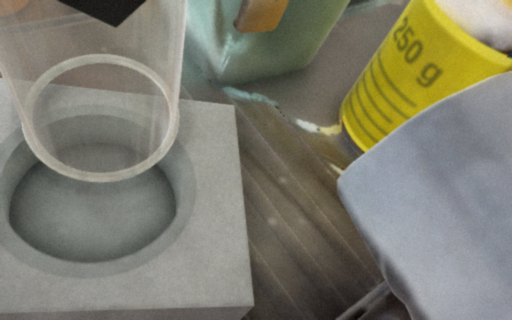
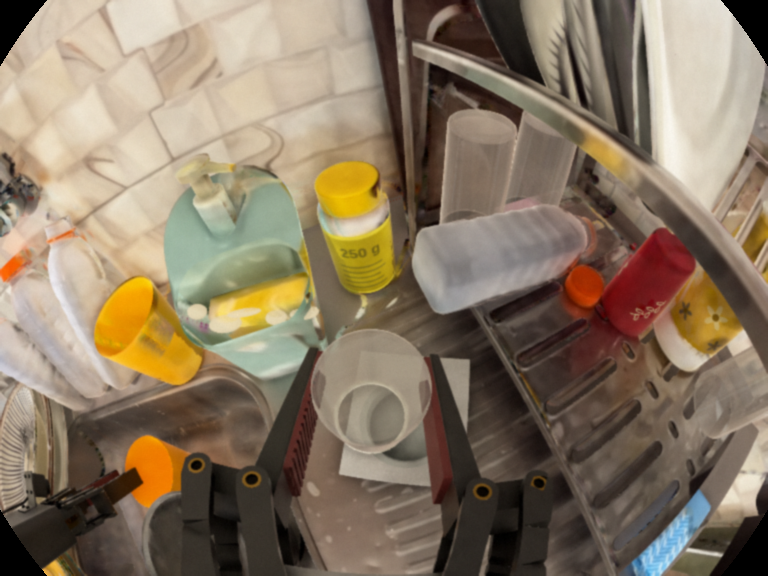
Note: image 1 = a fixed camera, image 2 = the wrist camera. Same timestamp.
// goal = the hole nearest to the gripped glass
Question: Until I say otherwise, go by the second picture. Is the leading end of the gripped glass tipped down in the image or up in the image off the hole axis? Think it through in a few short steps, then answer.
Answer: Leading end at (371, 416)
50 mm back along its center line: (371, 408)
If it were straight, that would be at (361, 402)
The difference has a component of 5.9 px down in the image
At about 1.48 px/mm, that's 5.9 / 1.48 = 4.0 mm
Its upper end leans asin(4.0 / 50) = 5° that way, so its leading end points up in the image
Final answer: up
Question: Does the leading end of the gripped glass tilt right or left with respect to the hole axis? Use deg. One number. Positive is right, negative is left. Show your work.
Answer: Leading end at (371, 416)
50 mm back along its center line: (371, 408)
If it were straight, that would be at (361, 402)
The difference has a component of 9.9 px right
At about 1.54 px/mm, that's 9.9 / 1.54 = 6.4 mm
Its upper end leans asin(6.4 / 50) = 7° that way, so its leading end points left
Final answer: -7
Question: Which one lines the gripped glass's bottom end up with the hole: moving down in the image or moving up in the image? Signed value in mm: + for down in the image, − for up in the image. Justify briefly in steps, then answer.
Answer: Leading end at (371, 416), hole at (406, 421)
Gap along the axis ≈ 4.5 mm
Pushed straight in, it lands at (372, 417)
Its miss has a component of 4.7 px up in the image
Scale that way ≈ 1.19 px/mm
Offset = 4.7 / 1.19 = 3.9 mm
Final answer: 3.9
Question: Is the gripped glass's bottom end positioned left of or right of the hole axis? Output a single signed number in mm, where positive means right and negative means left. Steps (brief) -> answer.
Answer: Leading end at (371, 416), hole at (406, 421)
Gap along the axis ≈ 4.5 mm
Pushed straight in, it lands at (372, 417)
Its miss has a component of 34.8 px left
Scale that way ≈ 1.24 px/mm
Offset = 34.8 / 1.24 = 28.1 mm
Final answer: -28.1
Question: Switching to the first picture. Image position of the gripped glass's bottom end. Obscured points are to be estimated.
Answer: (104, 116)
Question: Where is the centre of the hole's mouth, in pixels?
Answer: (97, 180)
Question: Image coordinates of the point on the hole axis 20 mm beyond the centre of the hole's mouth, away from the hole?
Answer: (96, 151)
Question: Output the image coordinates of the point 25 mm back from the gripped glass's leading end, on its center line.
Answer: (99, 80)
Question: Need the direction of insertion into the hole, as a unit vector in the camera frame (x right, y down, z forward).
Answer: [-0.28, 0.55, 0.78]
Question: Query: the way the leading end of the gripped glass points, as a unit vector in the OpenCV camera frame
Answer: [-0.24, 0.44, 0.87]
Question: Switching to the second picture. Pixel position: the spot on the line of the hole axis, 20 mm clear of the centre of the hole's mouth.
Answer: (406, 417)
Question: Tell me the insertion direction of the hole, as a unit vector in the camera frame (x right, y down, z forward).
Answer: [0.09, 0.56, 0.82]
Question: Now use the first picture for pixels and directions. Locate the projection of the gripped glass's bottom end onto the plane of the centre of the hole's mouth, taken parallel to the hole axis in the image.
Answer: (104, 123)
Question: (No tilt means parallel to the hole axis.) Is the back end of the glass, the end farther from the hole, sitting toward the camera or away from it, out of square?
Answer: Toward the camera
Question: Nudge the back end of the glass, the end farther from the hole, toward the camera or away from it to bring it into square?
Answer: Away from it
